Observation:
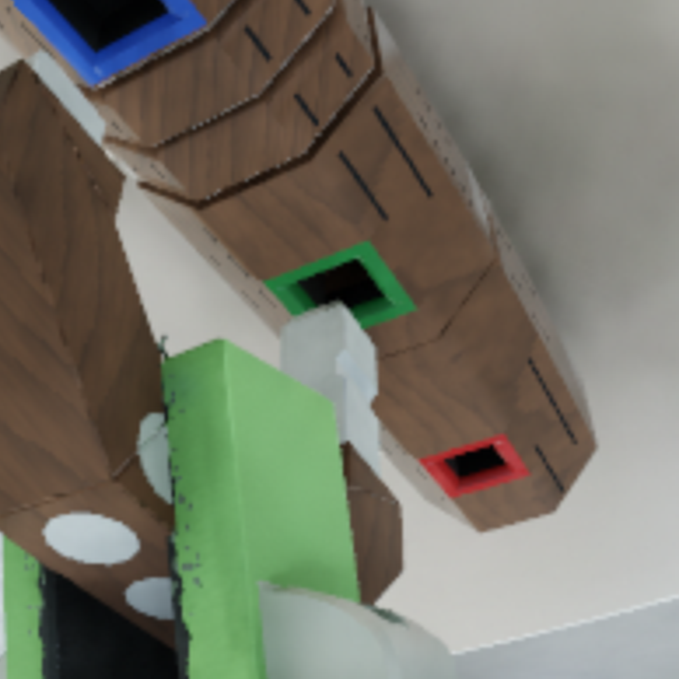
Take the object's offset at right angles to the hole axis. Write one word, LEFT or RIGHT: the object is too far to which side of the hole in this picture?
LEFT
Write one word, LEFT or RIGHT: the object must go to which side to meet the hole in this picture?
RIGHT
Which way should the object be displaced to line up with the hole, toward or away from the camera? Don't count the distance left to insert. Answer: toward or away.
away
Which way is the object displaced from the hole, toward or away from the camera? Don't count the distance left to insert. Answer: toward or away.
toward
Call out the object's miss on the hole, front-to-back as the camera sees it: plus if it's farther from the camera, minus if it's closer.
-5.1 mm
